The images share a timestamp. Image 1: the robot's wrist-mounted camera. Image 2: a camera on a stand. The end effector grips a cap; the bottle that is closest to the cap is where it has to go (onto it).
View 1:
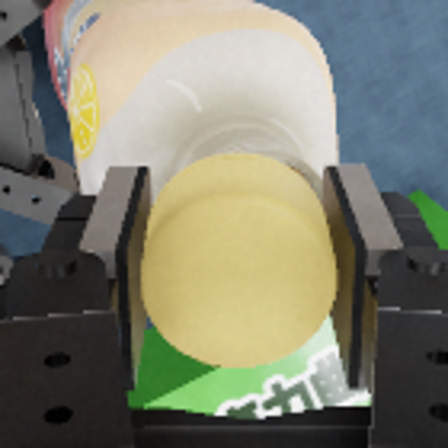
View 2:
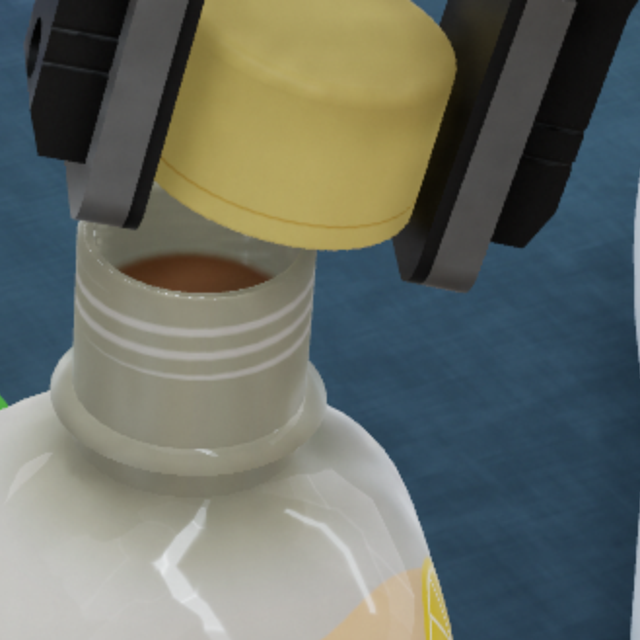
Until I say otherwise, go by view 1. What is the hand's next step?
Tilt the cap's back end 12.7 degrees to the right, pivoting on its leading end. Shift the cap 8 mm to the right and 1 mm toward the bottom of the picture. Then slide it straight on.
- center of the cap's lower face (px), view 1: [237, 236]
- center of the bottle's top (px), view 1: [266, 223]
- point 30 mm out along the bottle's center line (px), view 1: [318, 293]
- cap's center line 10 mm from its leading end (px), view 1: [237, 262]
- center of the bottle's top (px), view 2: [197, 232]
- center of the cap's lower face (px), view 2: [272, 172]
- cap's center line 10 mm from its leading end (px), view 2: [298, 91]
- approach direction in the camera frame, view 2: [-0.05, 0.82, 0.57]
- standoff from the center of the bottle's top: 8 mm
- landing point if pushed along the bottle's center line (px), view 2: [268, 240]
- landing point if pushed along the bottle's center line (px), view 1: [225, 219]
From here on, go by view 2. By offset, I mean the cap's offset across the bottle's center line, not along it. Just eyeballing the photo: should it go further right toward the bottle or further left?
It should go further left.
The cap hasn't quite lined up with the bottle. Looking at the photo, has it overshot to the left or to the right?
It has overshot to the right.
